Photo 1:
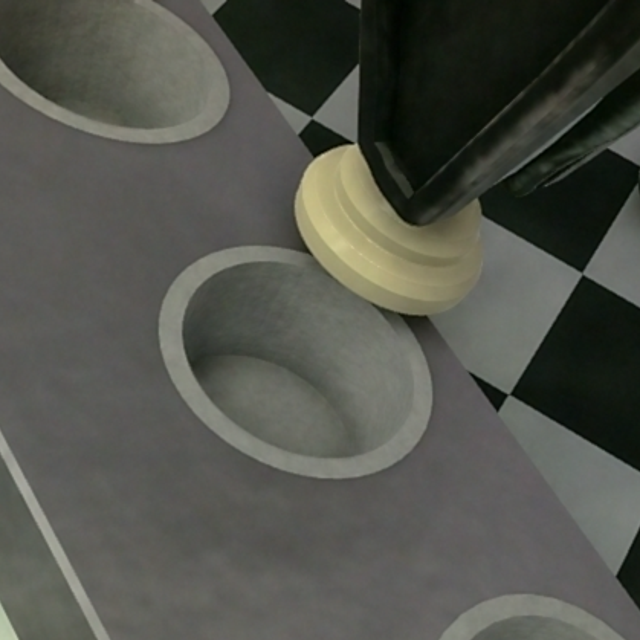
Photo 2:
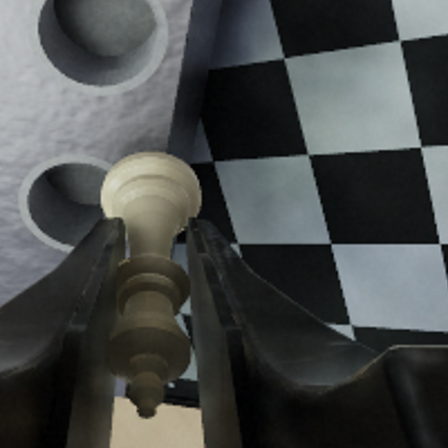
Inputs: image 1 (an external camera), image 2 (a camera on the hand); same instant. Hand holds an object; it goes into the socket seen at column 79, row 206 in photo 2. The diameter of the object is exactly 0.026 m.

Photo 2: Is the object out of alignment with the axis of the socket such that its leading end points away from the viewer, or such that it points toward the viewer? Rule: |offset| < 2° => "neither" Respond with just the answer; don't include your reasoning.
neither
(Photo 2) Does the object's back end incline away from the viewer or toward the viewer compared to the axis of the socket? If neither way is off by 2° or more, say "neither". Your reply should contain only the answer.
neither
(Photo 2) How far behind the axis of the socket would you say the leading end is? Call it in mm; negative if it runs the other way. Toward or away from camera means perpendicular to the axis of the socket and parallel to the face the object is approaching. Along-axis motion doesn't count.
-11.5
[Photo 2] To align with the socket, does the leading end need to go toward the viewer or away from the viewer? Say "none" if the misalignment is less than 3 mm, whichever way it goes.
away
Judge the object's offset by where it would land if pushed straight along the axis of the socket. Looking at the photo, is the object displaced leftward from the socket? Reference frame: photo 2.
No
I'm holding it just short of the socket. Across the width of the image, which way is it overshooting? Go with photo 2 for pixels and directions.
To the right.
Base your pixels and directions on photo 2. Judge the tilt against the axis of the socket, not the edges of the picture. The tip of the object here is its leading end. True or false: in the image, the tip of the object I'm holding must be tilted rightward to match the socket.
True
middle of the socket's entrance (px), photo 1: (304, 354)
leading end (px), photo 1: (384, 239)
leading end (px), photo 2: (151, 191)
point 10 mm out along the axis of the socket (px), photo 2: (73, 230)
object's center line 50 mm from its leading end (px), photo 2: (147, 356)
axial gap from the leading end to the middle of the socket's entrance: 3.9 mm
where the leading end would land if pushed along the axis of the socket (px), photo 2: (152, 182)
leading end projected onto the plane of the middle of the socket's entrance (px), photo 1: (372, 260)
